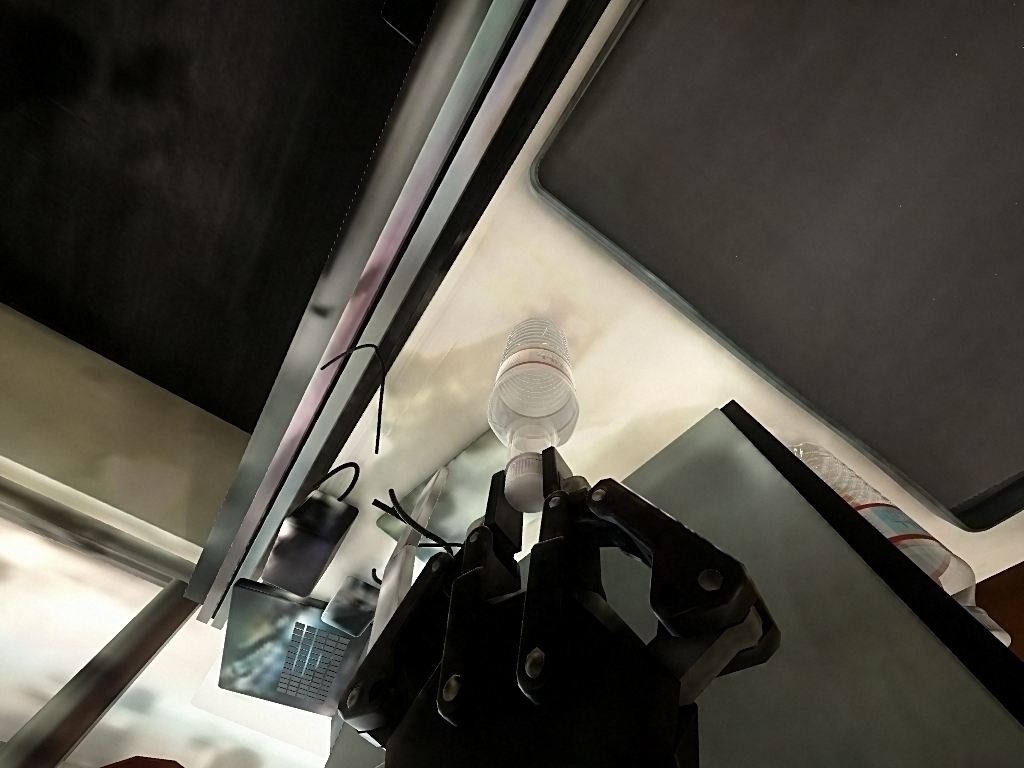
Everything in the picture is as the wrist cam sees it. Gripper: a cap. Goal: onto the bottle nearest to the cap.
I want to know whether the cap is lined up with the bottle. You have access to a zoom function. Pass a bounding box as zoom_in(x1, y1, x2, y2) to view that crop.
zoom_in(480, 410, 590, 520)
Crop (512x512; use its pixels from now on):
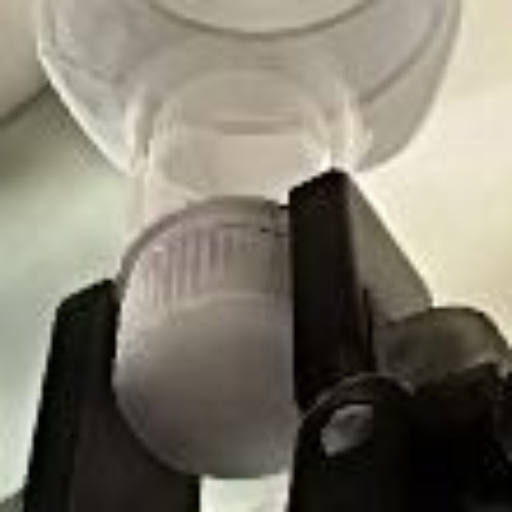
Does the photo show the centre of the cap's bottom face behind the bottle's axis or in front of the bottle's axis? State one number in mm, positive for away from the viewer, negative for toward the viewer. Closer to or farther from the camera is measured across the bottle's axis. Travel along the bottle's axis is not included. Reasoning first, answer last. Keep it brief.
Leading end at (235, 291), bottle at (237, 209)
Gap along the axis ≈ 10.4 mm
Pushed straight on, it lands at (238, 235)
Its miss has a component of 25.9 px away from the viewer
Scale that way ≈ 6.96 px/mm
Offset = 25.9 / 6.96 = 3.7 mm
Final answer: 3.7
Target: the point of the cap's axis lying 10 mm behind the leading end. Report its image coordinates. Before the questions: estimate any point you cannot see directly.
(235, 352)
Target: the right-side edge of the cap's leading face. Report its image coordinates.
(357, 297)
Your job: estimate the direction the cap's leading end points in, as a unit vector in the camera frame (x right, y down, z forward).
[0.05, -0.43, 0.90]
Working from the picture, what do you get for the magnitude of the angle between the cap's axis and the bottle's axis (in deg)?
1°
